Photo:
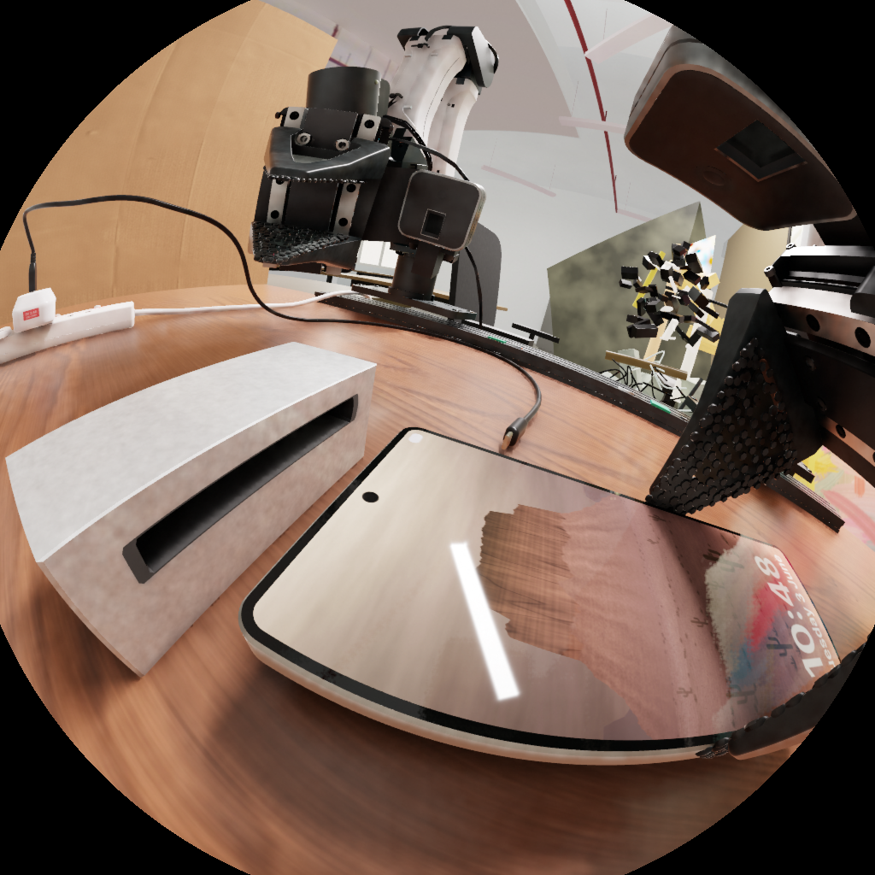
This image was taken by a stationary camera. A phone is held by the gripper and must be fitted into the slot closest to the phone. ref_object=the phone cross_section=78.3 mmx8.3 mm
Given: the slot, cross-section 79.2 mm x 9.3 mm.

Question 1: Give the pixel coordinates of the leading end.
(343, 500)
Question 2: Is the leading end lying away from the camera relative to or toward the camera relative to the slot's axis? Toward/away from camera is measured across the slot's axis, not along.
Away
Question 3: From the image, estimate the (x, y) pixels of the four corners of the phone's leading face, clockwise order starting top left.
(404, 424), (400, 447), (241, 633), (229, 609)
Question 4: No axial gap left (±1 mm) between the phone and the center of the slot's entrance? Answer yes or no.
No
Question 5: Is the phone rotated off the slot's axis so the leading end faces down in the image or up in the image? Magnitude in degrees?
1° down
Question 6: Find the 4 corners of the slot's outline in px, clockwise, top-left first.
(133, 541), (353, 396), (350, 421), (151, 575)
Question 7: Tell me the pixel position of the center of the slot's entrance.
(273, 461)
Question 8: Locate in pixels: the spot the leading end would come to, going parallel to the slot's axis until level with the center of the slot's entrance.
(274, 468)
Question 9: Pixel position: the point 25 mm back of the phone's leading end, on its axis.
(448, 541)
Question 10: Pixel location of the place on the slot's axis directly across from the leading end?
(343, 493)
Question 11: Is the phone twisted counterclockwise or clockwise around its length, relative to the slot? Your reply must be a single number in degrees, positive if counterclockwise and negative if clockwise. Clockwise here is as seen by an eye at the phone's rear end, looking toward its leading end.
0
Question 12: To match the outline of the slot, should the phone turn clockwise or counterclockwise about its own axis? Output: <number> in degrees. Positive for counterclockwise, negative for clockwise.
0
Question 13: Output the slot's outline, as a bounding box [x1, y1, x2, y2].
[133, 396, 353, 575]
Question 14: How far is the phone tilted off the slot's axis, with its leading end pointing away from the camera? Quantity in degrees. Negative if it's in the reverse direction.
0
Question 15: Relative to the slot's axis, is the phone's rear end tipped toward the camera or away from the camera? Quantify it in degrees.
0°
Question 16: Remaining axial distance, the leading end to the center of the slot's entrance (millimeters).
20.4 mm
